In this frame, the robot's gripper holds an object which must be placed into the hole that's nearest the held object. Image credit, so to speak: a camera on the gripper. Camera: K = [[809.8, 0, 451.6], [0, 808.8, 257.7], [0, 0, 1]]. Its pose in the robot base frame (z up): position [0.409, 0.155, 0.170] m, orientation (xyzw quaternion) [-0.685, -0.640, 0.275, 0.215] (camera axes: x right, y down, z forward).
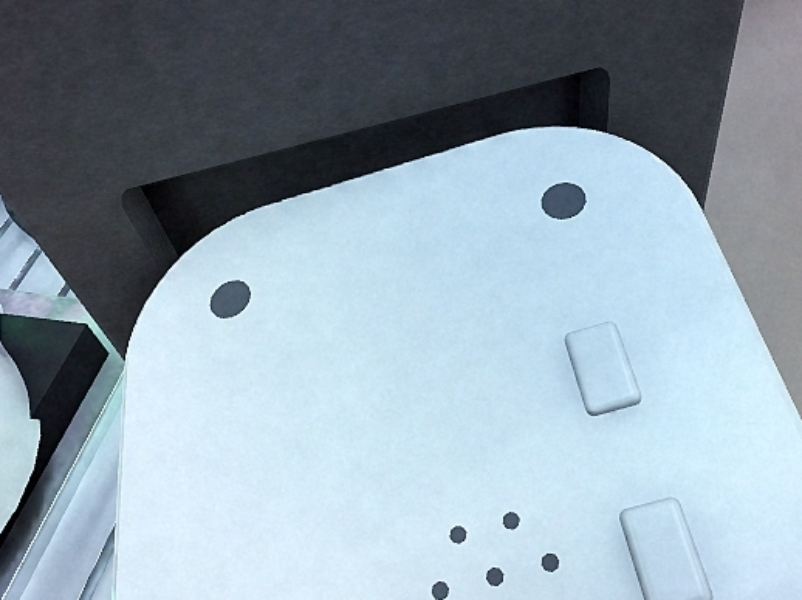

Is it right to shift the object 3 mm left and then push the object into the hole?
Not yet. Tilt the object's back end 6 degrees right and 5 degrees to the near side, pivoting on its leading end. Roll it 9 degrees clockwise, as seen from its back end. Then make that move, and guide it straight in.
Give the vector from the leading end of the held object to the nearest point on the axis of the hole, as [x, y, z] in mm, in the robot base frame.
[0.7, -2.9, -0.1]
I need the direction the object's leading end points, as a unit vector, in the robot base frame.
[-0.98, -0.15, 0.10]
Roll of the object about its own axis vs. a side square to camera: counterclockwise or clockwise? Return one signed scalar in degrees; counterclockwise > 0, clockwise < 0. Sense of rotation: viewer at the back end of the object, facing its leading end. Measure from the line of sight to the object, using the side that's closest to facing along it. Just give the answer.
8
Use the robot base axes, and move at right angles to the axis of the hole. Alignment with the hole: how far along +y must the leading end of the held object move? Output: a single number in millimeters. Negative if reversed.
-3
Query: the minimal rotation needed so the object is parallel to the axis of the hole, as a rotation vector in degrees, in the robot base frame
[1, -6, 5]
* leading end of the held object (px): [420, 252]
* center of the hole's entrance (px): [395, 236]
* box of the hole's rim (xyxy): [113, 64, 611, 376]
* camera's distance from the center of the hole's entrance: 13.2 cm
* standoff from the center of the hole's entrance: 5 mm
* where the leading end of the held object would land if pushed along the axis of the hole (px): [413, 231]
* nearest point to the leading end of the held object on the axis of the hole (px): [402, 257]
